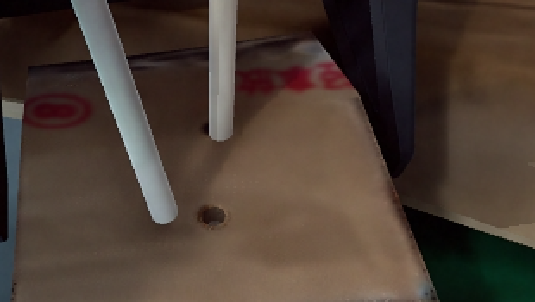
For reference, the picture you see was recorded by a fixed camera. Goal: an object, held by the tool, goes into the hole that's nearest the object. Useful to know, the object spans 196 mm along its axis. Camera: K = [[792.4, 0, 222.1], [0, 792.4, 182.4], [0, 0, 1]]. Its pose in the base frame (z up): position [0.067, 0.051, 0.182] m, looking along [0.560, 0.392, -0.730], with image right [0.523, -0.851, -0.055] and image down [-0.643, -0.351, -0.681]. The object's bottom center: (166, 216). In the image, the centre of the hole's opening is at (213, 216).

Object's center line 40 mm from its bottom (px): (99, 31)
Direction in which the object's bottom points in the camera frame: [0.19, 0.70, 0.69]
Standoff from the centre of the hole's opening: 3 mm
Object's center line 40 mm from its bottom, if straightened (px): (135, 33)

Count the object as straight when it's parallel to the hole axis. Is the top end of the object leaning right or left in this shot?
Left.

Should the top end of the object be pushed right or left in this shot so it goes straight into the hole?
Right.

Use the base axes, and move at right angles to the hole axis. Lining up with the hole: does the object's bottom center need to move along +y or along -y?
-y

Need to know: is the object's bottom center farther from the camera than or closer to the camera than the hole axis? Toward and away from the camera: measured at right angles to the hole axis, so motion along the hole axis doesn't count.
Closer

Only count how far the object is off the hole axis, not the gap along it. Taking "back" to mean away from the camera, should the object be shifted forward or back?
back

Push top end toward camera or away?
toward

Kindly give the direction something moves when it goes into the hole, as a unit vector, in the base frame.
[0.00, 0.00, -1.00]

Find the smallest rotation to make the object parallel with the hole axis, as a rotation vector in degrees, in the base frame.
[8, 2, 0]

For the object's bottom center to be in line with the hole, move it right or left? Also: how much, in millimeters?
Right, 9 mm

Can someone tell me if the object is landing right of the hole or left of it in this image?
It's landing left of it.
